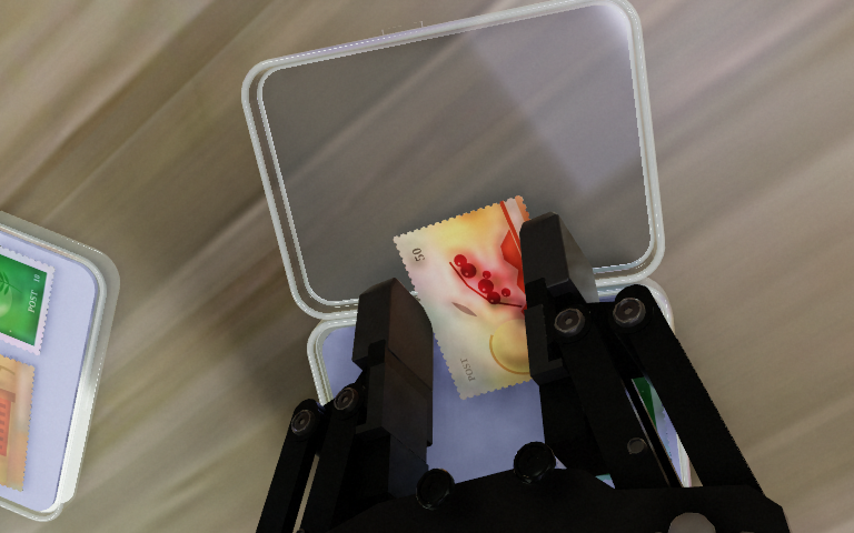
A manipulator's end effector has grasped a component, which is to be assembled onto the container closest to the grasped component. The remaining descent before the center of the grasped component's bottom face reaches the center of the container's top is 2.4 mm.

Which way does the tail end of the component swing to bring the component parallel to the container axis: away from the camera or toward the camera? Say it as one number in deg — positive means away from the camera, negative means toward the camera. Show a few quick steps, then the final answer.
Leading end at [491, 300]
10 mm back along its center line: [481, 320]
If it were straight, that would be at [486, 318]
The difference has a component of 3.2 px away from the camera
At about 4.58 px/mm, that's 3.2 / 4.58 = 0.7 mm
Its tail end leans asin(0.7 / 10) = 4° that way, so its leading end points toward the camera
Final answer: -4
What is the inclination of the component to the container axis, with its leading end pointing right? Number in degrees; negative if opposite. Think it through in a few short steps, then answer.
Leading end at [491, 300]
10 mm back along its center line: [481, 320]
If it were straight, that would be at [486, 318]
The difference has a component of 4.1 px left
At about 5.0 px/mm, that's 4.1 / 5.0 = 0.8 mm
Its tail end leans asin(0.8 / 10) = 5° that way, so its leading end points right
Final answer: 5
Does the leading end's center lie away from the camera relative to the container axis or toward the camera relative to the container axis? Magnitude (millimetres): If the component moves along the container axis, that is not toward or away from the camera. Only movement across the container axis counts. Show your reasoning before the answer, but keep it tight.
Leading end at [491, 300], container at [474, 301]
Gap along the axis ≈ 2.4 mm
Pushed straight on, it lands at [492, 296]
Its miss has a component of 10.1 px toward the camera
Scale that way ≈ 4.28 px/mm
Offset = 10.1 / 4.28 = 2.4 mm
Final answer: toward, 2.4 mm
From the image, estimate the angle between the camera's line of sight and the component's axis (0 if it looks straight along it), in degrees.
26°
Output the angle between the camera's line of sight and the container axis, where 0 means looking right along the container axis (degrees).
22°
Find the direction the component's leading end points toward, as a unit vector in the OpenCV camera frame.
[0.26, -0.36, 0.90]
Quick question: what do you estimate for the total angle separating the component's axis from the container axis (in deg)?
6°
